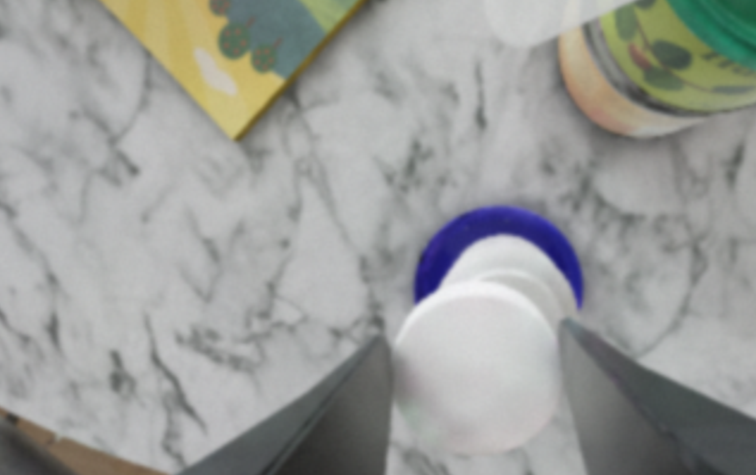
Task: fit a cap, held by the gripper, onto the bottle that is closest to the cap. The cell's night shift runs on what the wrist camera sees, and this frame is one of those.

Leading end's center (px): (476, 359)
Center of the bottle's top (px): (504, 336)
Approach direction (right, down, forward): [0.09, -0.25, 0.97]
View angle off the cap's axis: 22°
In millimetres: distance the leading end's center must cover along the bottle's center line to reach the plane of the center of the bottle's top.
Unclear from this far: probably 10 to 26 mm. A closer look would settle it.
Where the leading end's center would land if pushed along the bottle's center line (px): (478, 343)
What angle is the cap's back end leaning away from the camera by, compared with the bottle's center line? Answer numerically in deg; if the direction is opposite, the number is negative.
4
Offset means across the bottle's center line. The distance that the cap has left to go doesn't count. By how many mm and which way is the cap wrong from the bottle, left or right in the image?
8 mm left
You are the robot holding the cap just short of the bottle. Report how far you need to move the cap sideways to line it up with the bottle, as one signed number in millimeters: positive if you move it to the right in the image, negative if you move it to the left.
+8 mm
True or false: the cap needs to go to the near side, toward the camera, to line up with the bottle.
True
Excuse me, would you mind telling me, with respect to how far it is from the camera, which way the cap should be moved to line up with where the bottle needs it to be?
Nearer the camera
